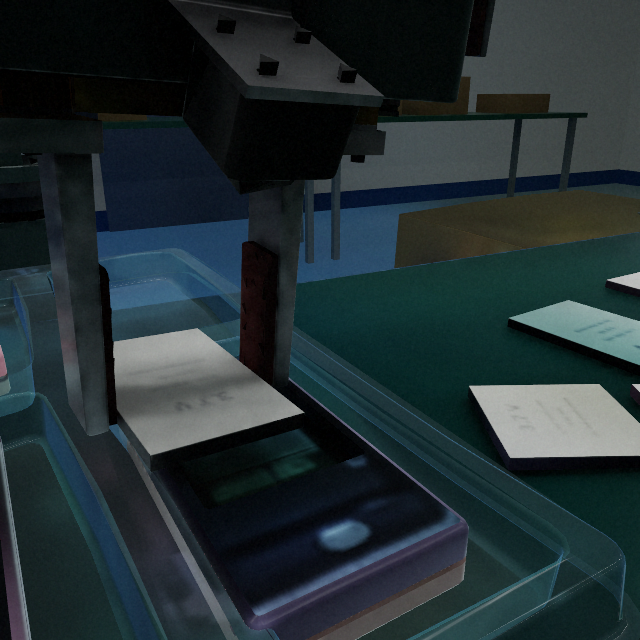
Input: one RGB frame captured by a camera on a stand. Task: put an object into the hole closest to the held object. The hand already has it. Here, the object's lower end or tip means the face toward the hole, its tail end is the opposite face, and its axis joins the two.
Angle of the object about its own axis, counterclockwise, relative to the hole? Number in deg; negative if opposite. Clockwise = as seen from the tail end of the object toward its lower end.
4.4

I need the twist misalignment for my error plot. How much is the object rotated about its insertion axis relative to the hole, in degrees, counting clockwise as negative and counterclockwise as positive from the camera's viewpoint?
4.4°

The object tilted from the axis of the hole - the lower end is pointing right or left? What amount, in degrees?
4.4 deg left

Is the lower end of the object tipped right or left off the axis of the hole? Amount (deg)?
4.4 deg left

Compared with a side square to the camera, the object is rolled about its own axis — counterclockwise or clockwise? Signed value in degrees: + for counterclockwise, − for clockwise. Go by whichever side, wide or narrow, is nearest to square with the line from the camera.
22.5

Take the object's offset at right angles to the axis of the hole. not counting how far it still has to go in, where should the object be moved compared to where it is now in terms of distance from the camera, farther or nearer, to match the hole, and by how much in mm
nearer, 7.5 mm

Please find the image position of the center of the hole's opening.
(235, 417)

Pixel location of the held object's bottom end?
(179, 392)

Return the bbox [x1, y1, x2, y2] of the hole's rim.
[126, 357, 368, 512]

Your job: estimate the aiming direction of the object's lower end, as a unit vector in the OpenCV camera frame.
[-0.07, 0.94, 0.34]

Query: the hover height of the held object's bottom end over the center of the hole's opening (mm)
6.0

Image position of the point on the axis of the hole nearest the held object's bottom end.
(234, 398)

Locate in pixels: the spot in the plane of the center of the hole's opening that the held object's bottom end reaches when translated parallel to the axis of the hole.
(181, 410)
